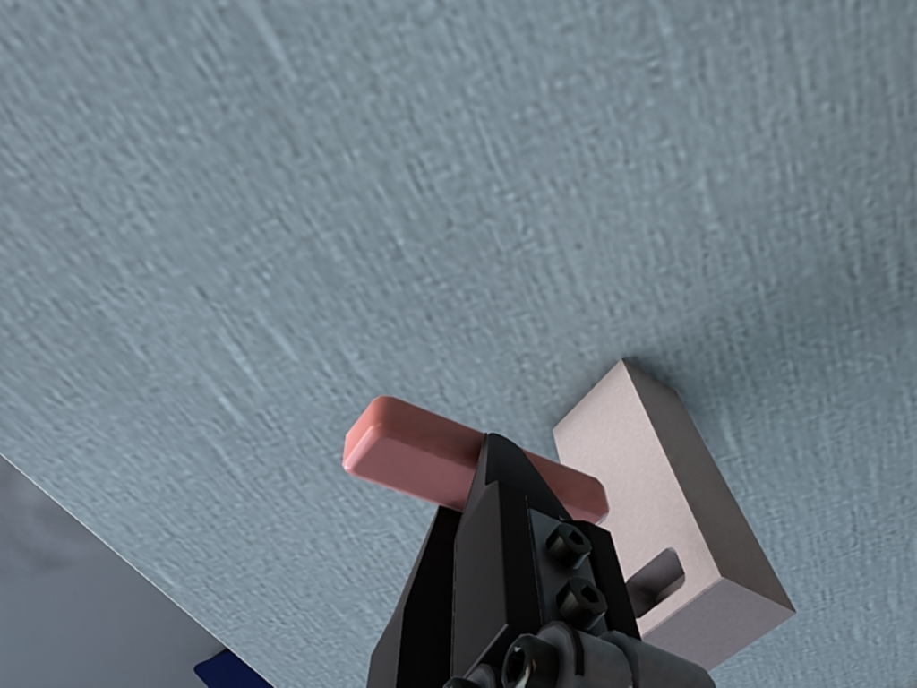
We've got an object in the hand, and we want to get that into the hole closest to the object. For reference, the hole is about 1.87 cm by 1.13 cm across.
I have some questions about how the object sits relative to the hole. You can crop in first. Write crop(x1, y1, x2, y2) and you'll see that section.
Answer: crop(350, 178, 860, 688)
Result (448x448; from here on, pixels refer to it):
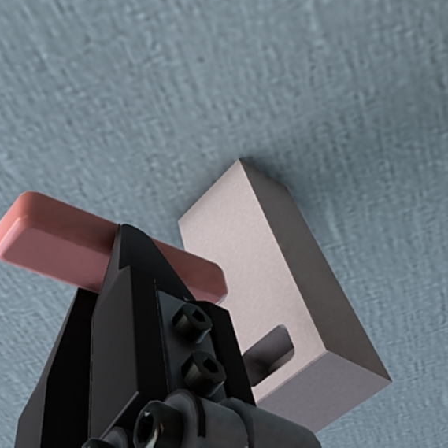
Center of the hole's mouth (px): [266, 355]
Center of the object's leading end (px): [209, 297]
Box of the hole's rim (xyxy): [239, 320, 297, 390]
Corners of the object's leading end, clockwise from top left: [187, 296], [225, 266], [233, 297], [192, 327]
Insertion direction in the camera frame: [0.82, 0.46, 0.34]
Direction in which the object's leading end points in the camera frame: [0.84, 0.39, 0.37]
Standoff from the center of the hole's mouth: 31 mm
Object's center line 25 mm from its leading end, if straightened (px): [130, 258]
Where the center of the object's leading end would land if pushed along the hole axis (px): [295, 339]
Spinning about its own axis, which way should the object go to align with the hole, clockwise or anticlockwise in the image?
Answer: It should go anticlockwise.
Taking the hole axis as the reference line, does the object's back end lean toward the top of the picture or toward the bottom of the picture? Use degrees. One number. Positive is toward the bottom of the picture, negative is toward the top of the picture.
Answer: 5
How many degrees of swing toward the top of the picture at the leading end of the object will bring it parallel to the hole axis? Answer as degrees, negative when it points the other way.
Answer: -5
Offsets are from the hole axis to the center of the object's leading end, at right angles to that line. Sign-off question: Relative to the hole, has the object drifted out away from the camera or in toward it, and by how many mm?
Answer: In toward the camera, 8 mm
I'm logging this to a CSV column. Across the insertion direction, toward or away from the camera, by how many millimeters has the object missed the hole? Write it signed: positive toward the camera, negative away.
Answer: 8
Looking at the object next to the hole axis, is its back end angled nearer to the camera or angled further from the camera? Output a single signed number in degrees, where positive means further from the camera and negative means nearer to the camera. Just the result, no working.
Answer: -1
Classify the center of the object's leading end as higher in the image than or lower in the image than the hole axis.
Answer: Higher
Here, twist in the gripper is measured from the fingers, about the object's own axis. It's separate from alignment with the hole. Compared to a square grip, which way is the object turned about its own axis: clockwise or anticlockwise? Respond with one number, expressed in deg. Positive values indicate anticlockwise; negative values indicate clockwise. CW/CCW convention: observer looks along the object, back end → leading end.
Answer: -14
